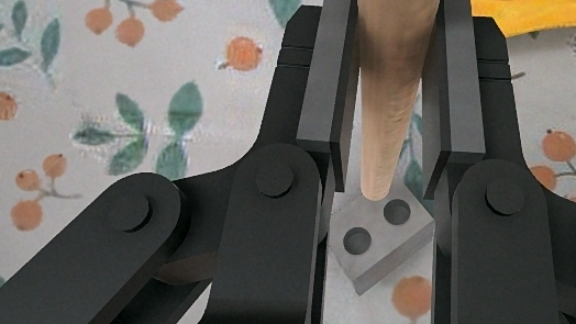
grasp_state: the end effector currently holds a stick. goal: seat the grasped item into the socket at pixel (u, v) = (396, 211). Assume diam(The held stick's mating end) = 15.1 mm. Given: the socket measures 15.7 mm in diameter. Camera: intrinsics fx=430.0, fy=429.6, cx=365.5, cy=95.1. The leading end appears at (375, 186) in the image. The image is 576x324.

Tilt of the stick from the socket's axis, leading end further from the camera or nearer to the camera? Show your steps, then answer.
Leading end at (375, 186)
50 mm back along its center line: (377, 160)
If it were straight, that would be at (366, 135)
The difference has a component of 23.8 px nearer to the camera
At about 2.08 px/mm, that's 23.8 / 2.08 = 11.4 mm
Its tail end leans asin(11.4 / 50) = 13° that way, so its leading end points further from the camera
So: further
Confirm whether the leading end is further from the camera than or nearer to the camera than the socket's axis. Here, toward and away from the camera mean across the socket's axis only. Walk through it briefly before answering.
Leading end at (375, 186), socket at (396, 211)
Gap along the axis ≈ 31.6 mm
Pushed straight in, it lands at (379, 210)
Its miss has a component of 3.9 px further from the camera
Scale that way ≈ 1.68 px/mm
Offset = 3.9 / 1.68 = 2.3 mm
So: further
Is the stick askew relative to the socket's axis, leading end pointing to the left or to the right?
left
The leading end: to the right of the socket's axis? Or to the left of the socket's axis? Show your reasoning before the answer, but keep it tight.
Leading end at (375, 186), socket at (396, 211)
Gap along the axis ≈ 31.6 mm
Pushed straight in, it lands at (379, 210)
Its miss has a component of 17.3 px to the left
Scale that way ≈ 1.74 px/mm
Offset = 17.3 / 1.74 = 9.9 mm
So: left
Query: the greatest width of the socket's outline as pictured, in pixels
27 px
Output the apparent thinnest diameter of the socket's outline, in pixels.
26 px
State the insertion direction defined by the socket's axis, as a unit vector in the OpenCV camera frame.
[0.09, 0.60, 0.80]
